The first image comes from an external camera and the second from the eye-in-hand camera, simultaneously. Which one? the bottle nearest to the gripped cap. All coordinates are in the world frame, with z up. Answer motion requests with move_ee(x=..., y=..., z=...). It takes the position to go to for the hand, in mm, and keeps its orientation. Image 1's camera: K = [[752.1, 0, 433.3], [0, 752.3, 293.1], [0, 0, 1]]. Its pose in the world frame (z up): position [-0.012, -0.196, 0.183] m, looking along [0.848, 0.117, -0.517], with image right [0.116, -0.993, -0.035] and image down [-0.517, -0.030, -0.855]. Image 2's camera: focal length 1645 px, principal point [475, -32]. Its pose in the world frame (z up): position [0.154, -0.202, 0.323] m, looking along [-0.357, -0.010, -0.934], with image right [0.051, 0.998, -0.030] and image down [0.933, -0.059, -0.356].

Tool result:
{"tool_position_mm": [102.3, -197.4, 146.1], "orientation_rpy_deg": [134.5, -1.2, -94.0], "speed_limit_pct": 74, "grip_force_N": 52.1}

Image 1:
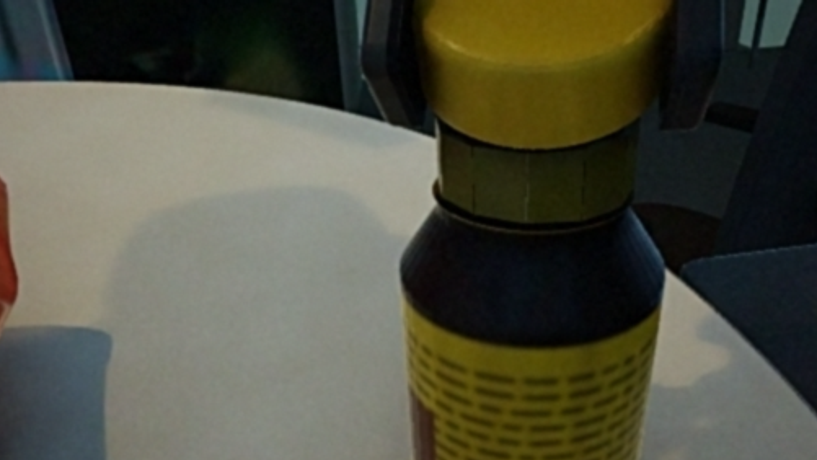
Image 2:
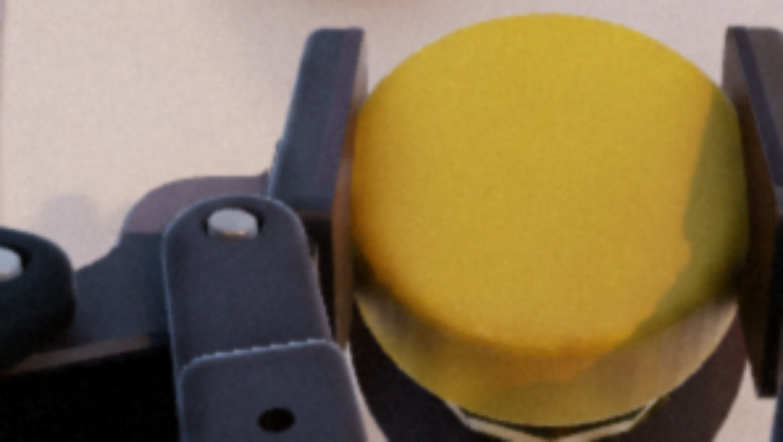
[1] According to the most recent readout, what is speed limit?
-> 74%
